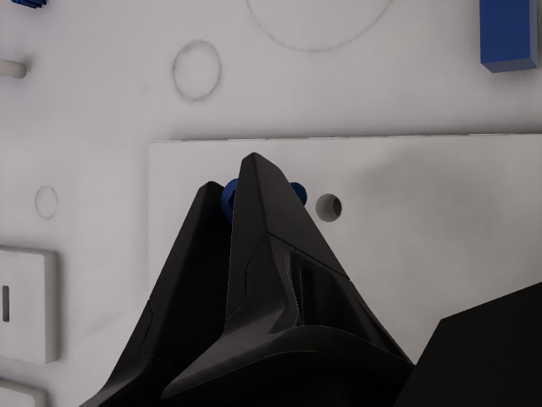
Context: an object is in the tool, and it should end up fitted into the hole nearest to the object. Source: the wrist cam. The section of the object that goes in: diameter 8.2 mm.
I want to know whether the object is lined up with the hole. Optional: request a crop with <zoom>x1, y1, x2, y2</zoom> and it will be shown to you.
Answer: <zoom>250, 160, 350, 260</zoom>
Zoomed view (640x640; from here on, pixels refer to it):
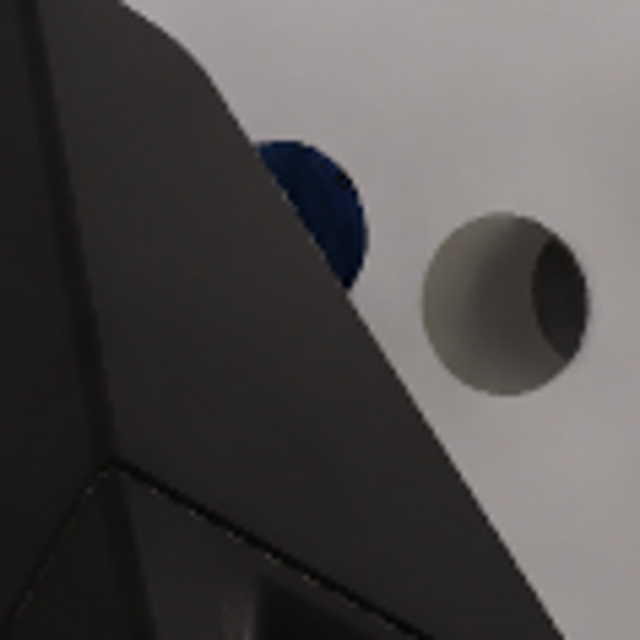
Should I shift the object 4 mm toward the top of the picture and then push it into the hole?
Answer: No. That move goes the wrong way. Tilt the object's back end 2.9° nearer to the camera, pivoting on its leading end. Move the object 4 mm toward the bottom of the picture. Then push it straight in.
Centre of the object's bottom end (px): (290, 230)
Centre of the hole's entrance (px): (502, 304)
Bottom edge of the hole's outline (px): (511, 394)
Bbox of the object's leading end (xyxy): [212, 140, 369, 319]
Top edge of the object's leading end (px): (280, 139)
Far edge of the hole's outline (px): (421, 311)
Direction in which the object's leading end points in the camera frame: [0.53, -0.07, 0.84]
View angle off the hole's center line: 24.1°
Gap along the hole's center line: 22 mm
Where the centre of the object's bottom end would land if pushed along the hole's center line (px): (490, 216)
